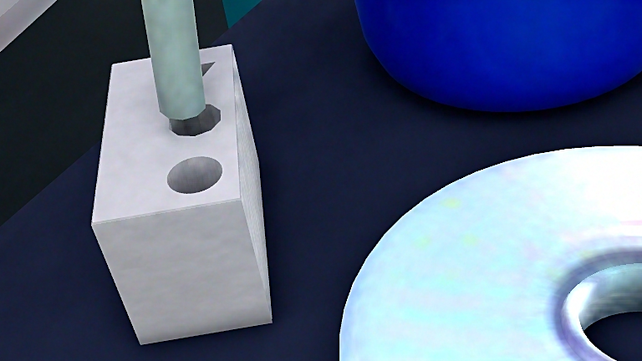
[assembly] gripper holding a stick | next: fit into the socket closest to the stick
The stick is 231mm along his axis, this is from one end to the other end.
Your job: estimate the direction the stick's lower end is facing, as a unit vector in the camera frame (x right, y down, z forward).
[0.02, 0.76, 0.65]
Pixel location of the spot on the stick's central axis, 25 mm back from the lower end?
[171, 26]
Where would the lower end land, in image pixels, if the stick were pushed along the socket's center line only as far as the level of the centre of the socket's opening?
[188, 124]
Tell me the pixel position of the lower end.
[182, 105]
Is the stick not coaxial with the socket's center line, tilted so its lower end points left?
yes
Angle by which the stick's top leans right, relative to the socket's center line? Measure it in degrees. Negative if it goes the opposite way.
6
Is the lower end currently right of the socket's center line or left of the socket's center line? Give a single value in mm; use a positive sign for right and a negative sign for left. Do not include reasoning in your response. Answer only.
-2
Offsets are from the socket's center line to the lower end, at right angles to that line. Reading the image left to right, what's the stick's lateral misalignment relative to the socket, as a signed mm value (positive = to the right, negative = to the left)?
-2 mm
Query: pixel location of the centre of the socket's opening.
[194, 119]
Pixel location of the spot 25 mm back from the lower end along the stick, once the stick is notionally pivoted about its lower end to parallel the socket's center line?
[160, 27]
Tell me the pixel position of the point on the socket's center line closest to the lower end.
[189, 100]
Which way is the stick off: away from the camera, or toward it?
toward
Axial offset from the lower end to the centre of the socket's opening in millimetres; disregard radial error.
7 mm
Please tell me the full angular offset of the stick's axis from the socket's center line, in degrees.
6 degrees
